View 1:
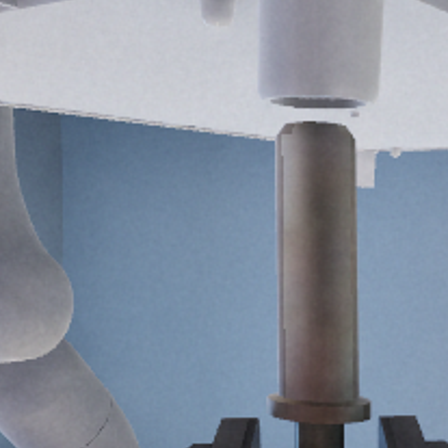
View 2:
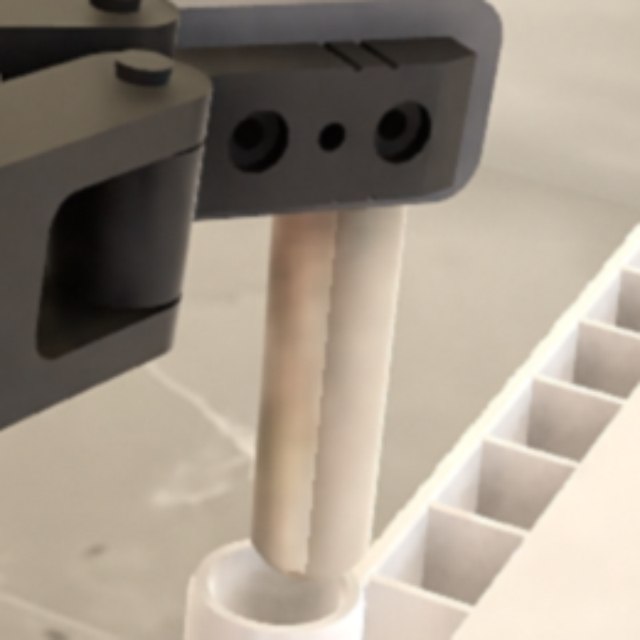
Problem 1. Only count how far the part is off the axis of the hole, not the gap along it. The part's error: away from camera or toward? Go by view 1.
Away from the camera.
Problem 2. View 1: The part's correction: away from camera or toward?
Toward the camera.
